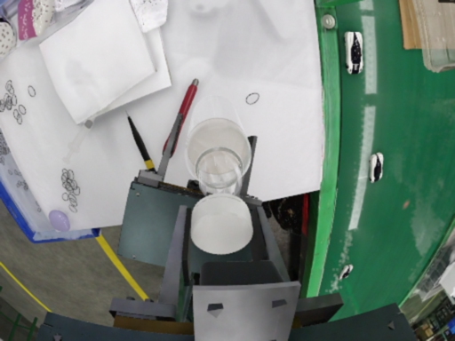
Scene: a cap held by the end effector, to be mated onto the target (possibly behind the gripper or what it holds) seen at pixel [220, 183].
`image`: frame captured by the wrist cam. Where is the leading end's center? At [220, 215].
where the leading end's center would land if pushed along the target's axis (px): [218, 189]
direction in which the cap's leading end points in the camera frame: [-0.06, -0.52, 0.85]
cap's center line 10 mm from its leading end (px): [221, 226]
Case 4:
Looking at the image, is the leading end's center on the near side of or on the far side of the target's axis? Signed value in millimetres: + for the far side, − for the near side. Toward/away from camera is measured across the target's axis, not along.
6
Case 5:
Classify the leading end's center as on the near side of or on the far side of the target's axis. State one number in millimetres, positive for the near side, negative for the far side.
-6
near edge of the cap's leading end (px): [218, 192]
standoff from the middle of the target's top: 31 mm
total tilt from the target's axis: 2 degrees
